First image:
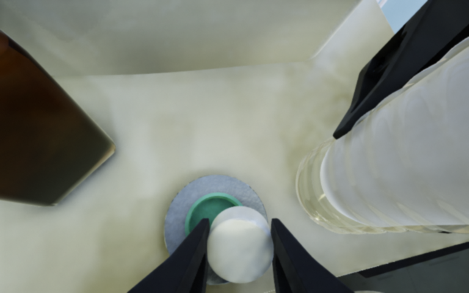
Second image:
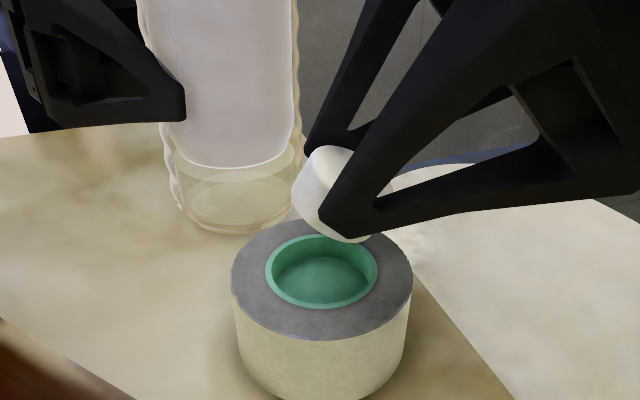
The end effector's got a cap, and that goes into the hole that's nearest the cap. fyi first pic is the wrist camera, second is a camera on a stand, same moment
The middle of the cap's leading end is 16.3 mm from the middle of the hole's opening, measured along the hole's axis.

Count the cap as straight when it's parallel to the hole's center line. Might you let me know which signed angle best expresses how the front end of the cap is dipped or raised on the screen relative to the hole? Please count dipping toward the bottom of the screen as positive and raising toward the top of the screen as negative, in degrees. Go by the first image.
-25°
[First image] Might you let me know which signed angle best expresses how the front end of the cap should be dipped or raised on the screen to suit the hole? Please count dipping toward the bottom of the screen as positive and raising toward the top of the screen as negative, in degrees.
+25°
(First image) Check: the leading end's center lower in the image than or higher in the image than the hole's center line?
lower
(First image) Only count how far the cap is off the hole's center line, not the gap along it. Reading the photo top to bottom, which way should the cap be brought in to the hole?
Toward the top
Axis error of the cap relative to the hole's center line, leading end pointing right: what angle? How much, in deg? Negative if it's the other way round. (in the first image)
+9
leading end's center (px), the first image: [239, 235]
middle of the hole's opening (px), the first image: [217, 225]
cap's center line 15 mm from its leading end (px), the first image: [239, 252]
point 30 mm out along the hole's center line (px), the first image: [222, 223]
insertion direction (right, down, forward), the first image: [-0.14, 0.35, 0.93]
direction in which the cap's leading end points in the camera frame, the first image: [0.03, -0.07, 1.00]
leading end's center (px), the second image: [332, 208]
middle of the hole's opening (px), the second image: [321, 267]
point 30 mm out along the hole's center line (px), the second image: [321, 189]
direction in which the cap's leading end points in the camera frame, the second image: [-0.44, 0.71, 0.55]
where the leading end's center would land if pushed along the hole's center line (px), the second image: [332, 246]
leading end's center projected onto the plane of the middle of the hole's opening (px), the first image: [235, 235]
